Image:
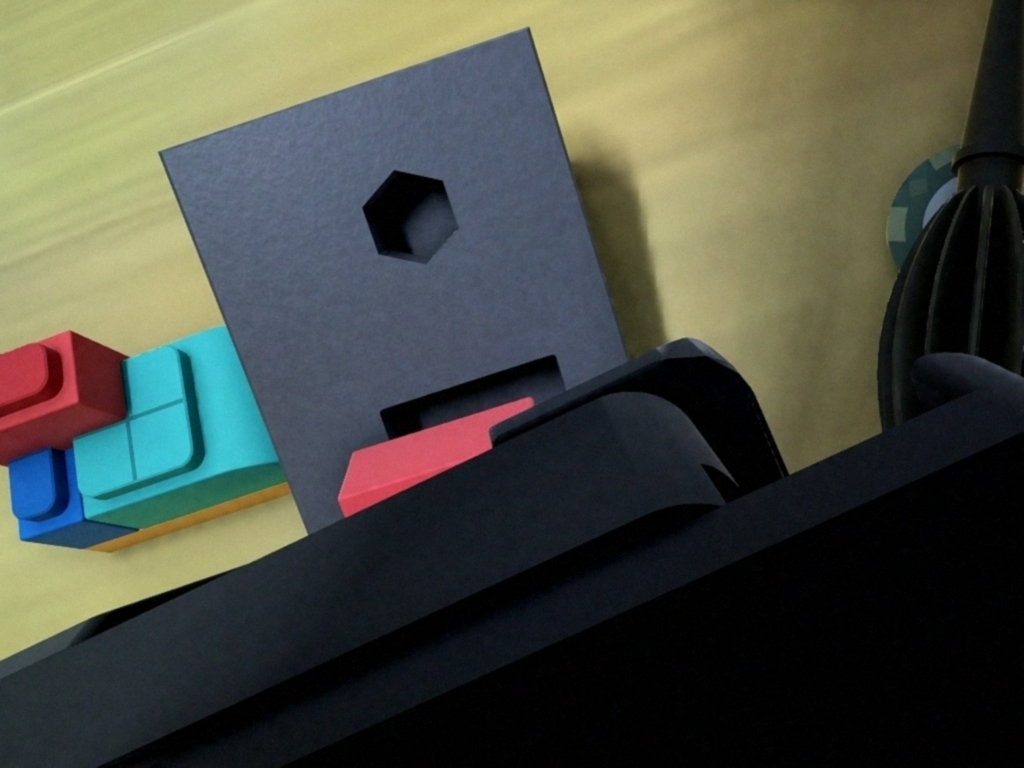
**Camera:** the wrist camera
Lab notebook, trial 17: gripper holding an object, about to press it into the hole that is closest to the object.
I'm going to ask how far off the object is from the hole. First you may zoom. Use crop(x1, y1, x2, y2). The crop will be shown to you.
crop(290, 260, 750, 720)
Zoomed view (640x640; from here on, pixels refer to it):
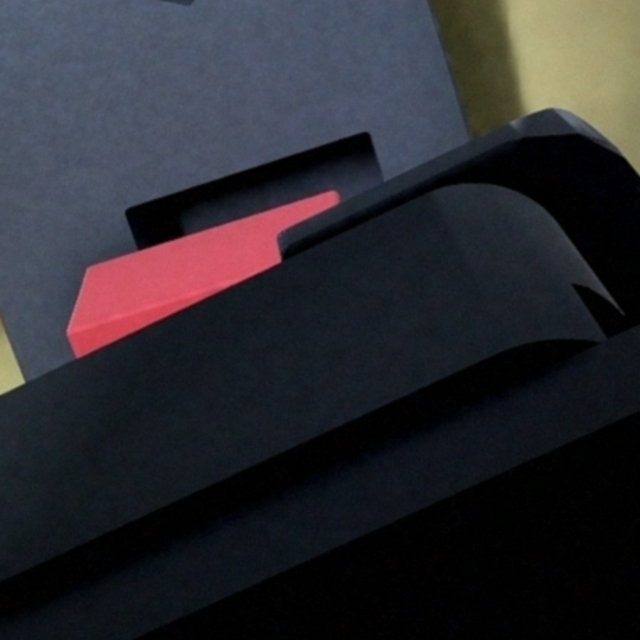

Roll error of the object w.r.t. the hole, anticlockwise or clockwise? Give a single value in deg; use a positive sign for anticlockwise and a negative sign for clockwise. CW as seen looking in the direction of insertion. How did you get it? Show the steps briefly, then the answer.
Across its leading end, its midline runs from (107, 324) to (355, 247)
Matched to the hole, that would run from (107, 325) to (355, 246)
So it's rolled about 0°
=> 0

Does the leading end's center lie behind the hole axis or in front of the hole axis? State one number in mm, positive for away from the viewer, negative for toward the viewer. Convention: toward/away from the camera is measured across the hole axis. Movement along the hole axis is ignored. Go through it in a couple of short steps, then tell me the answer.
Leading end at (231, 286), hole at (266, 230)
Gap along the axis ≈ 8.3 mm
Pushed straight in, it lands at (233, 267)
Its miss has a component of 38.9 px away from the viewer
Scale that way ≈ 7.62 px/mm
Offset = 38.9 / 7.62 = 5.1 mm
=> 5.1

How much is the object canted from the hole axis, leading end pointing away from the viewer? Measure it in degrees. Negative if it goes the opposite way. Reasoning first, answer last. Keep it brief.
If it were straight, the object would be seen about 17° from end-on
It's seen about 21° from end-on
Its tail end leans 21 - 17 = 4° away from the viewer, so its leading end points toward the viewer
=> -4

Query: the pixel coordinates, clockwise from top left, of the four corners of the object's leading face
(85, 267), (336, 188), (374, 304), (129, 380)

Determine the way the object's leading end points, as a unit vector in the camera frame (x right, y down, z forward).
[-0.05, -0.28, 0.96]

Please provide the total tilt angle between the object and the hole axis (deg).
5

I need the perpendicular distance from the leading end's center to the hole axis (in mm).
6.4
